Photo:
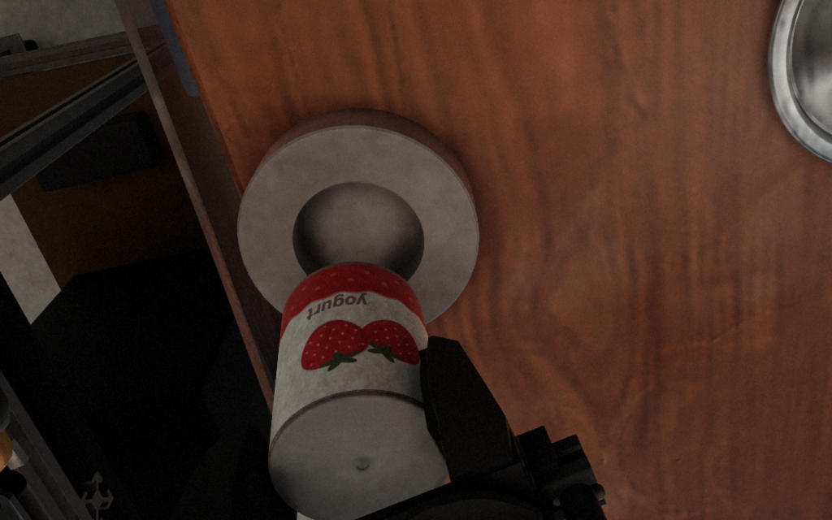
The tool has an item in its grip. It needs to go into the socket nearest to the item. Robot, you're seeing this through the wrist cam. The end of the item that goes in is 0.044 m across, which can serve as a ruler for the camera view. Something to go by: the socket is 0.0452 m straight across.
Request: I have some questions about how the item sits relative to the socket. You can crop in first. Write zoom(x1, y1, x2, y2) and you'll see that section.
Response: zoom(130, 120, 530, 520)
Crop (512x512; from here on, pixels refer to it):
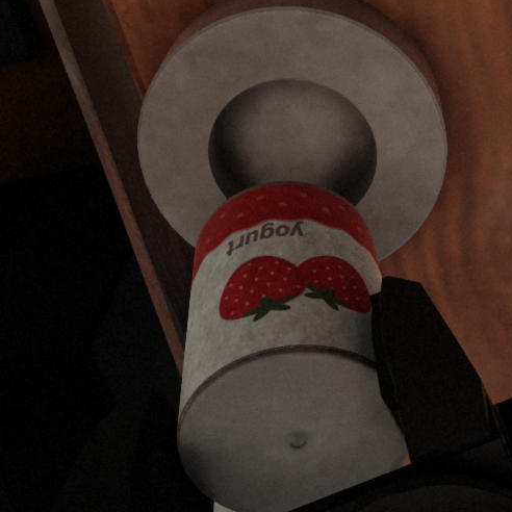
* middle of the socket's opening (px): (292, 157)
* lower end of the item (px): (285, 255)
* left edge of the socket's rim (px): (208, 144)
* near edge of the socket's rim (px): (304, 79)
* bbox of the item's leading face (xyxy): [195, 179, 371, 323]
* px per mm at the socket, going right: 3.7
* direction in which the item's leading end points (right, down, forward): [-0.12, -0.51, 0.85]
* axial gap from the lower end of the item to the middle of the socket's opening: 28.6 mm
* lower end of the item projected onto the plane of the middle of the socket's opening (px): (293, 197)
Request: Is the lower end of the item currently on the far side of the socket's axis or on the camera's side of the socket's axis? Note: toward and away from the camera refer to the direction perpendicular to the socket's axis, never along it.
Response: far side
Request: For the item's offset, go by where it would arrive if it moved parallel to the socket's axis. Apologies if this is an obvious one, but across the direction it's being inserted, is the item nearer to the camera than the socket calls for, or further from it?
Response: further
